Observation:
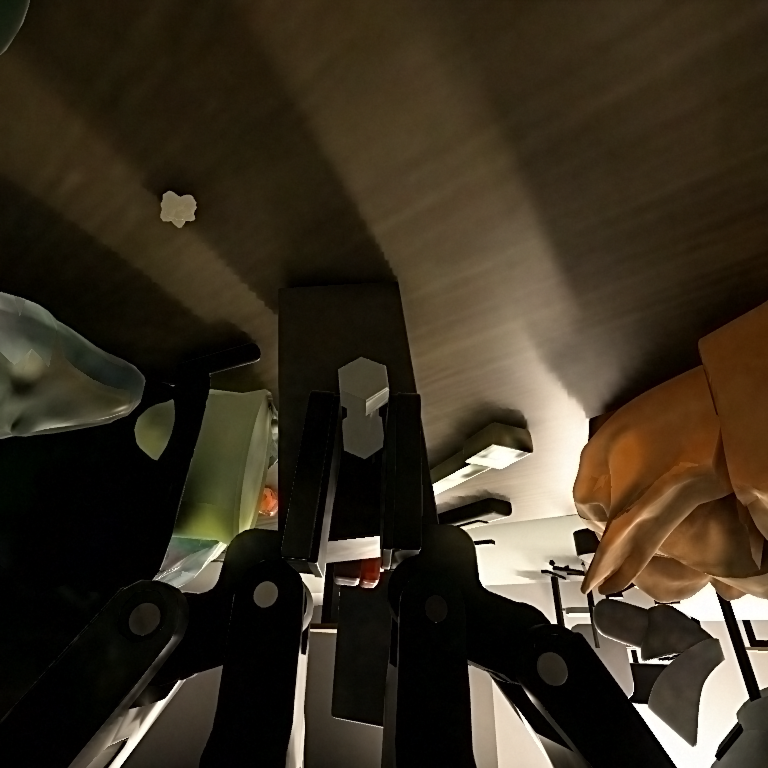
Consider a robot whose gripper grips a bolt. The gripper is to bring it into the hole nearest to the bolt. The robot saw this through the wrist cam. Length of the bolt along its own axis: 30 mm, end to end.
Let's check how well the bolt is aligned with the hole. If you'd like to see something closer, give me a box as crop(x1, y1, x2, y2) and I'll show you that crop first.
crop(310, 340, 470, 500)
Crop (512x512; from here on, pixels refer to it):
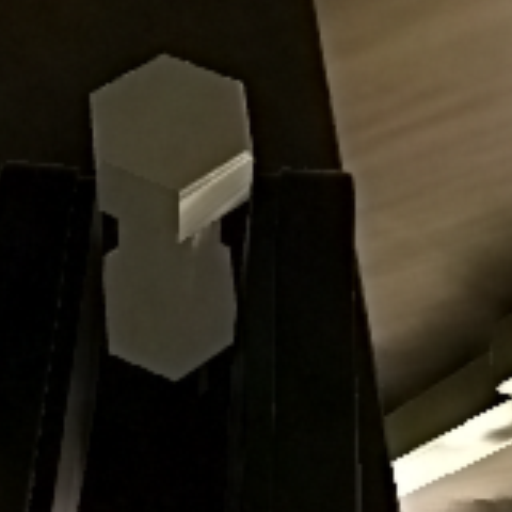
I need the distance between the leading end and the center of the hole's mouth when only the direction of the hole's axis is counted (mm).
1 mm
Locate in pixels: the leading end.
(168, 317)
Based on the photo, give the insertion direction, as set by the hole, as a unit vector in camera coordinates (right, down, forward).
[-0.04, 0.50, 0.87]
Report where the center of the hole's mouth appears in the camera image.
(138, 359)
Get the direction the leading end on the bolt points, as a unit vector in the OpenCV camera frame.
[-0.04, 0.54, 0.84]
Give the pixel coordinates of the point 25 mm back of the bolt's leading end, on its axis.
(170, 159)
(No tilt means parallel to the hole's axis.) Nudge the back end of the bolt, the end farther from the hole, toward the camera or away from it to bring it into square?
Toward the camera
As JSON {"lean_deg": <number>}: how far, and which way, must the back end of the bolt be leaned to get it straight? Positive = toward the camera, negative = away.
{"lean_deg": 2}
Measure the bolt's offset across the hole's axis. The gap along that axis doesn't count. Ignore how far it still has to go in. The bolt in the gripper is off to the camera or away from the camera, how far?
Away from the camera, 3 mm.
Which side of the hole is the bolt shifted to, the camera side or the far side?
The far side, 3 mm.
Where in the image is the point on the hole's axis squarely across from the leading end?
(137, 354)
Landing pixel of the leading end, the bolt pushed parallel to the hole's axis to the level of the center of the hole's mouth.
(168, 322)
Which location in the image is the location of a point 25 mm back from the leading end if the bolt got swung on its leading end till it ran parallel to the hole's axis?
(167, 172)
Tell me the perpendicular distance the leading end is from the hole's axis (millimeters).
4 mm
